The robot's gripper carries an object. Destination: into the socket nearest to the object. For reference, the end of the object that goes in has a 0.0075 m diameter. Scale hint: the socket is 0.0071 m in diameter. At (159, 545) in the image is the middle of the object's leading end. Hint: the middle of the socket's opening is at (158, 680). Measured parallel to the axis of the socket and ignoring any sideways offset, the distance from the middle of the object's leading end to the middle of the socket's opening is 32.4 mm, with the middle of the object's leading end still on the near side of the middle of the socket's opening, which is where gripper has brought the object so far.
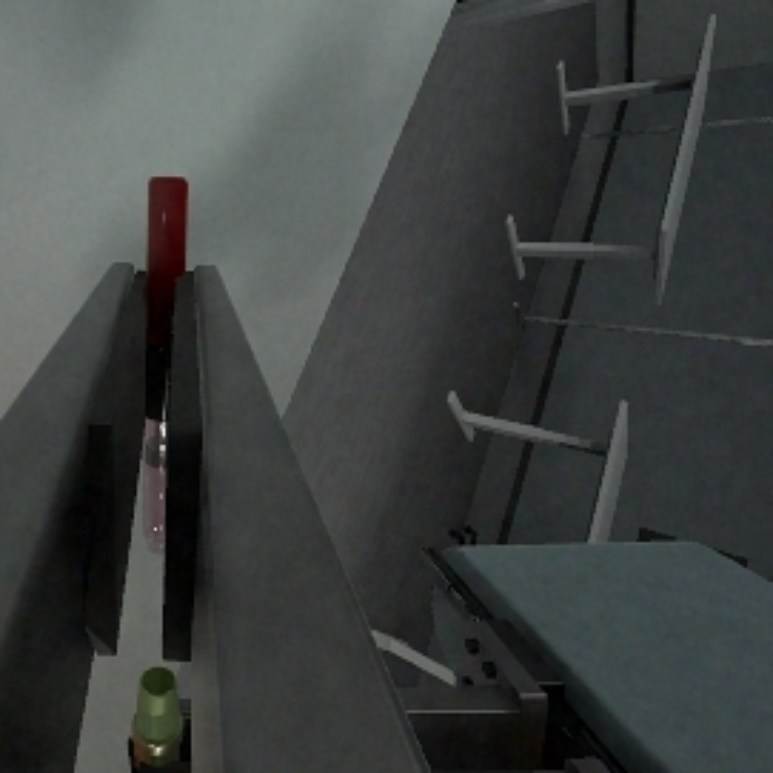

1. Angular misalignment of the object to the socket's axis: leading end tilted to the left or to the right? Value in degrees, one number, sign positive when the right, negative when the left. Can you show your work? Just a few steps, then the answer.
Leading end at (159, 545)
50 mm back along its center line: (165, 304)
If it were straight, that would be at (162, 297)
The difference has a component of 2.7 px to the right
At about 5.6 px/mm, that's 2.7 / 5.6 = 0.5 mm
Its tail end leans asin(0.5 / 50) = 1° that way, so its leading end points to the left
=> -1
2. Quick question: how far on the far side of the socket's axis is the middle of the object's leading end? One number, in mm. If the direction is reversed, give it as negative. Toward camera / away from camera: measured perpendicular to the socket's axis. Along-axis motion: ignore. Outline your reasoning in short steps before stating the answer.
Leading end at (159, 545), socket at (158, 680)
Gap along the axis ≈ 32.4 mm
Pushed straight in, it lands at (158, 686)
Its miss has a component of 6.0 px nearer to the camera
Scale that way ≈ 3.79 px/mm
Offset = 6.0 / 3.79 = 1.6 mm
=> -1.6
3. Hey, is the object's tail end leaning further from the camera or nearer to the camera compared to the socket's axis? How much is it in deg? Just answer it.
nearer, 9°
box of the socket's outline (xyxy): [141, 667, 174, 694]
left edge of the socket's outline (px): (141, 681)
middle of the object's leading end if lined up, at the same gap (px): (159, 541)
